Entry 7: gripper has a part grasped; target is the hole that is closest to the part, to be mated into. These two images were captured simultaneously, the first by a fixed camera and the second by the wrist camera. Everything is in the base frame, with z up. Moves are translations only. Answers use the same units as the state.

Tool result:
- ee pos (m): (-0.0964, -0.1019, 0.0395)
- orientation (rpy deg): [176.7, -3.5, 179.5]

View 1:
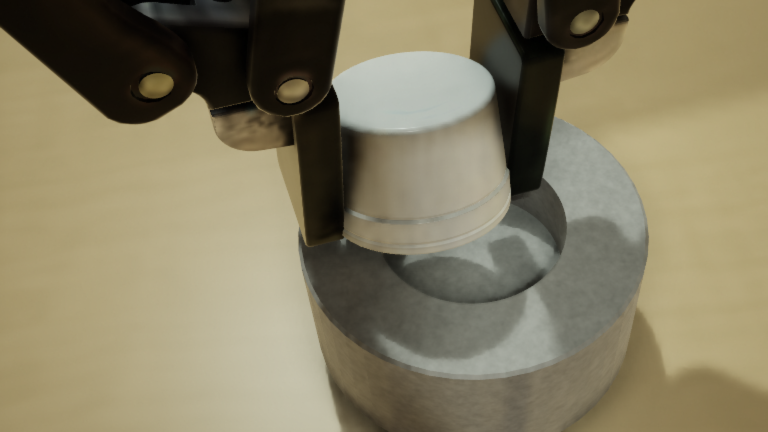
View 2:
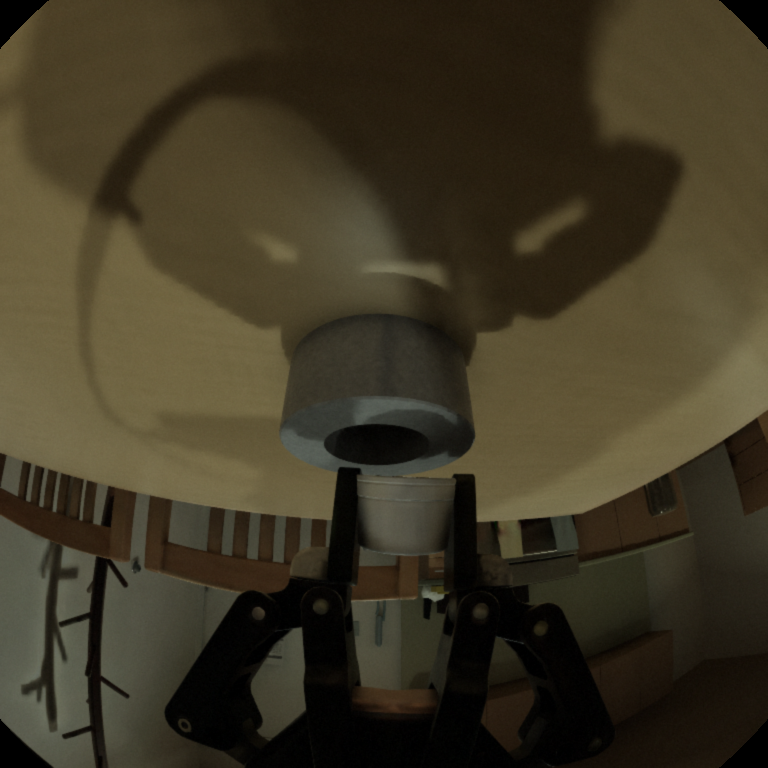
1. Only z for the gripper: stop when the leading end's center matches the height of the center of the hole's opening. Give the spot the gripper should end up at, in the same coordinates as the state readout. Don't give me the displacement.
(-0.0964, -0.1019, 0.0291)
